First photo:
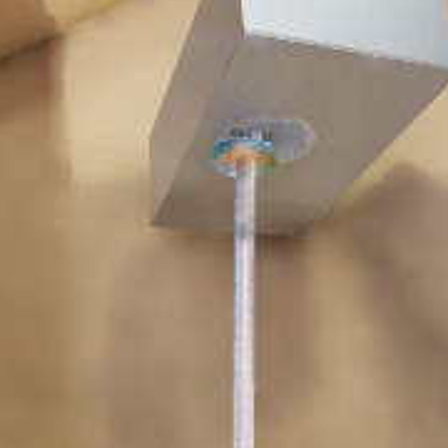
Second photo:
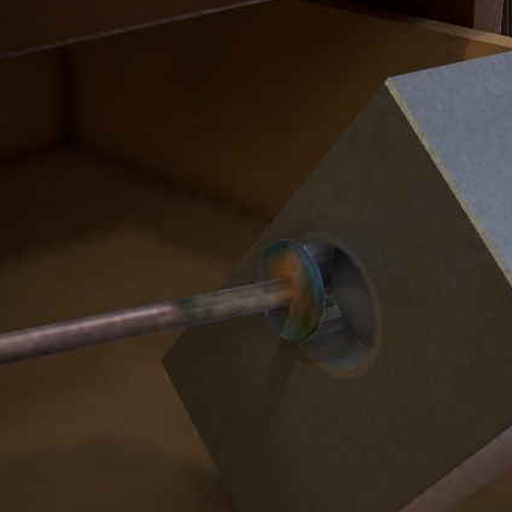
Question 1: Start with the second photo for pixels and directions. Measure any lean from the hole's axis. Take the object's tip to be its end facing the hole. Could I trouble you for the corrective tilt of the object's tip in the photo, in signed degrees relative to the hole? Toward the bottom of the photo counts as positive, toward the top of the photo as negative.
-5°
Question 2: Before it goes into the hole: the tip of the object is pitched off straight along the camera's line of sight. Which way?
Toward the lens
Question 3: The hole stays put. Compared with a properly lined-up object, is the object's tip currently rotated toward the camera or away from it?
The tip is rotated 2° toward the camera.
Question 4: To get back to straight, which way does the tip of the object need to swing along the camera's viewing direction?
Away from the camera
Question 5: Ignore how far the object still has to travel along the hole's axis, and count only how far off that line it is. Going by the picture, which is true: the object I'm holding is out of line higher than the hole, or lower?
higher
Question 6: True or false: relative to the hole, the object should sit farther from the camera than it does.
False
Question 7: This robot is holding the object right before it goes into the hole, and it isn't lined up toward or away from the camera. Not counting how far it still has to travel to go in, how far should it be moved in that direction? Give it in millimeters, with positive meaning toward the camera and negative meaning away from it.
+3.9 mm
